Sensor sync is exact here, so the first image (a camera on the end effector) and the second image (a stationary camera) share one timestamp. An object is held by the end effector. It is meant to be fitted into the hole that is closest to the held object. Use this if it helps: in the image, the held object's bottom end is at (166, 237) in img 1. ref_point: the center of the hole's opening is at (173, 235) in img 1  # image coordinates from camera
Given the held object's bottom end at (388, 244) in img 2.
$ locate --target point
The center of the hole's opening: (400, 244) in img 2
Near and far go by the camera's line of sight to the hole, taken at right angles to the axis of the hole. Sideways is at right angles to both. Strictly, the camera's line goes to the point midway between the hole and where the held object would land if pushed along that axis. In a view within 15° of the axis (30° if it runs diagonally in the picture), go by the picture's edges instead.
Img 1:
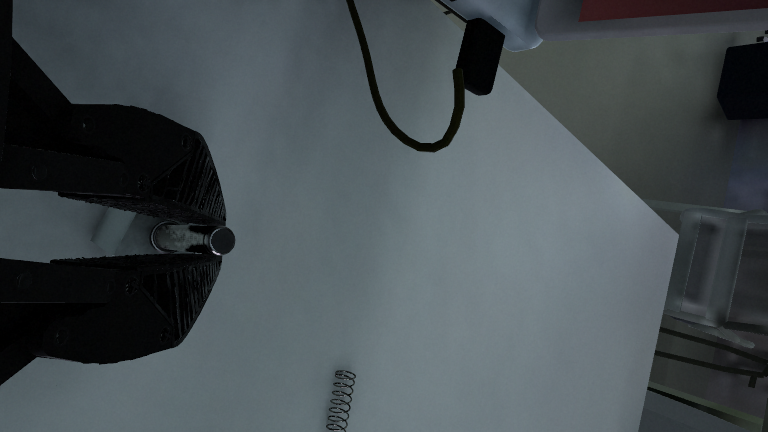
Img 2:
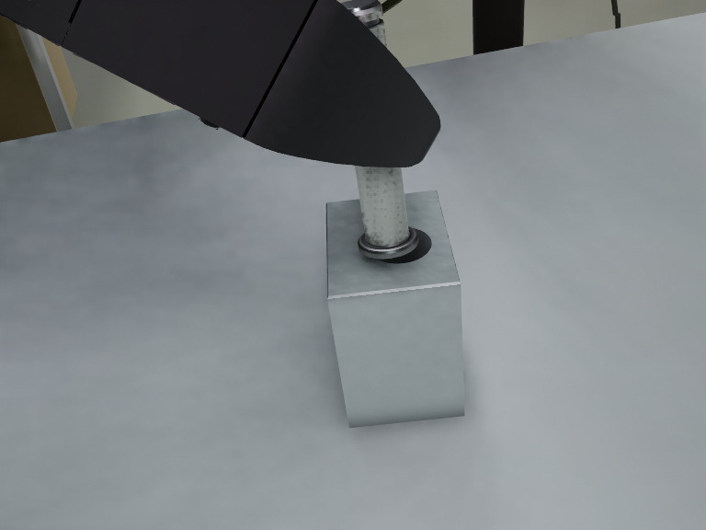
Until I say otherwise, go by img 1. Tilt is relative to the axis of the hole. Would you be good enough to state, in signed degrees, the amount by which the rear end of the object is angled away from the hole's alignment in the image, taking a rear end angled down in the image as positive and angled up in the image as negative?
-6°
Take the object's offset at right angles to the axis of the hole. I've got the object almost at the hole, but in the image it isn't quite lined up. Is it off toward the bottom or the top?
bottom
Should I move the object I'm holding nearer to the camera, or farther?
I should move it farther.
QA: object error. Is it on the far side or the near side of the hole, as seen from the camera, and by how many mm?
Near side, 2.9 mm
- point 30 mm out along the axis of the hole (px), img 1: (198, 244)
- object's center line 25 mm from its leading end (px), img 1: (187, 238)
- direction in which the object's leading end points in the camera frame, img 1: [-0.69, 0.01, 0.73]
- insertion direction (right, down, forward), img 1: [-0.67, -0.10, 0.74]
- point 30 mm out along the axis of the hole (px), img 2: (390, 136)
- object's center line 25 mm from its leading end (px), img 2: (375, 150)
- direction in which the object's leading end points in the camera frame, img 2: [0.14, 0.86, 0.50]
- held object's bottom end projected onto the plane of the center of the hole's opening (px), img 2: (389, 250)
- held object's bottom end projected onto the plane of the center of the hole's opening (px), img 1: (165, 236)
